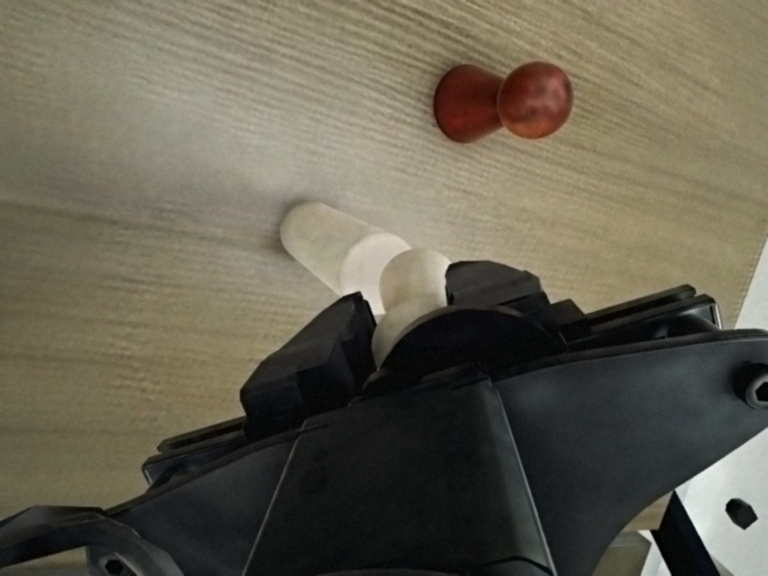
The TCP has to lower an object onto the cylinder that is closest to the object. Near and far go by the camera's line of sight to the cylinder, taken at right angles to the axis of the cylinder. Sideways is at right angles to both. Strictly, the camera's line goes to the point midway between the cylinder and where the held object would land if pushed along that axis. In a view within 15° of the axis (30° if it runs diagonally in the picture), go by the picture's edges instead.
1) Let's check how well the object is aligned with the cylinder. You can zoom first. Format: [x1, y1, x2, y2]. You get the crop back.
[230, 130, 520, 420]
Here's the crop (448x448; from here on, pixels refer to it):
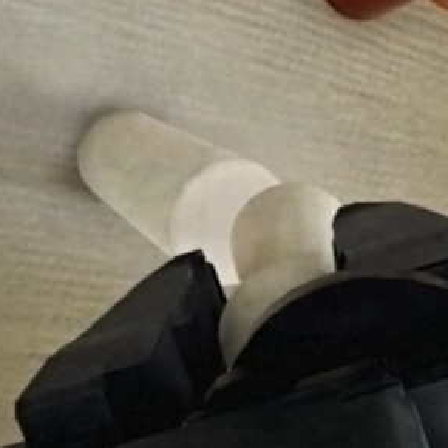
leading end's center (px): [292, 242]
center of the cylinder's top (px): [233, 224]
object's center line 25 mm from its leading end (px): [292, 283]
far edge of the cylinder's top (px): [281, 253]
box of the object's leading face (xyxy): [230, 181, 355, 301]
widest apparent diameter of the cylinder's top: 129 px
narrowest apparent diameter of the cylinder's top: 115 px
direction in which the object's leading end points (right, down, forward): [0.06, -0.27, 0.96]
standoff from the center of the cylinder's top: 2.90 cm
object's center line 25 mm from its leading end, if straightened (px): [358, 280]

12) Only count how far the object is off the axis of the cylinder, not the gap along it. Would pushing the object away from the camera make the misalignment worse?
No

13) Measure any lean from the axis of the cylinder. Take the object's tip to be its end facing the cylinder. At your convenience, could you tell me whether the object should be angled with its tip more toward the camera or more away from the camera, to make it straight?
Toward
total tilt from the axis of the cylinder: 27°
